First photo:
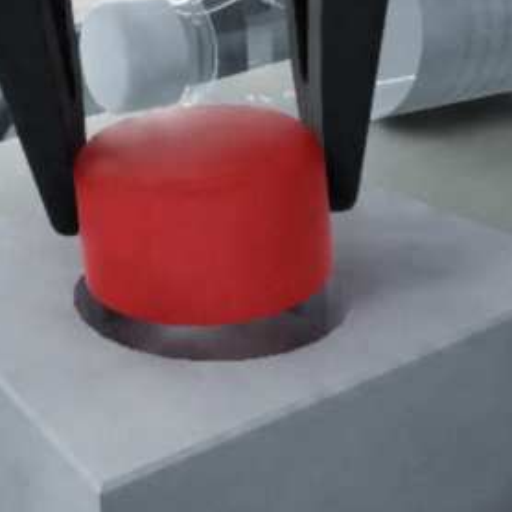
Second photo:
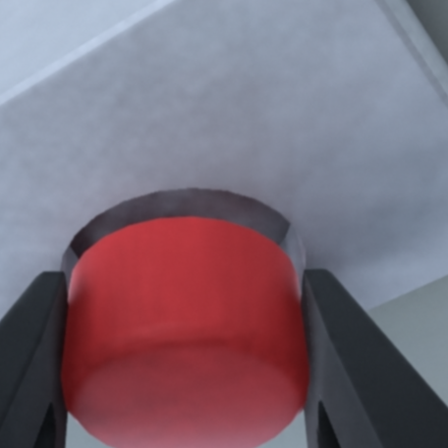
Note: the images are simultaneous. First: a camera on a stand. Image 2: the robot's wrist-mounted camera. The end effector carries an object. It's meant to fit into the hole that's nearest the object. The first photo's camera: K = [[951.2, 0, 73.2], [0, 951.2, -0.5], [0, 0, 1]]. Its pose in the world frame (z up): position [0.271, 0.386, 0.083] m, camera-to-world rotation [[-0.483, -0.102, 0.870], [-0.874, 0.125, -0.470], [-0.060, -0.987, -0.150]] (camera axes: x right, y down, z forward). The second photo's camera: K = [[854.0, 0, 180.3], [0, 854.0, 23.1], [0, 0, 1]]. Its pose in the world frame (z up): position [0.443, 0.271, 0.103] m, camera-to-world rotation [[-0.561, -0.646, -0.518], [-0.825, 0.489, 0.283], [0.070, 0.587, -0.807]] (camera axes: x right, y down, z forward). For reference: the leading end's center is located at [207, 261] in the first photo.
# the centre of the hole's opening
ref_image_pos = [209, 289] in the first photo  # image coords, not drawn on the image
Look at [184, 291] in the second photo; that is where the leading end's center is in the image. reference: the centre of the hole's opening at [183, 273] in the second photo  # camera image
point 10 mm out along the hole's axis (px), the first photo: [206, 211]
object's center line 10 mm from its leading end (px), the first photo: [198, 184]
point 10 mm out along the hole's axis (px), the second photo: [189, 338]
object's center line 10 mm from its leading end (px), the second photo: [185, 360]
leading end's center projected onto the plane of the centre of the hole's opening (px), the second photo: [182, 271]
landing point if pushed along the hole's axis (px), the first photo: [208, 286]

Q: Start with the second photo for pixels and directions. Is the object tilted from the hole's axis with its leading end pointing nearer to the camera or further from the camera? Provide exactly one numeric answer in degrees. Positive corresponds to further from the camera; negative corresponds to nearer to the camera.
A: -1.4

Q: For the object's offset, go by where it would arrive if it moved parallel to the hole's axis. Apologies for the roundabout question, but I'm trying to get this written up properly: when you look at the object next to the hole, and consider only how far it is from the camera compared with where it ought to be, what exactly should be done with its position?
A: Move it farther from the camera

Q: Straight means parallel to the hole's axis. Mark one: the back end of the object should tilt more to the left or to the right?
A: right

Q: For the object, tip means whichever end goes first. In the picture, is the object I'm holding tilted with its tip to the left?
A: No
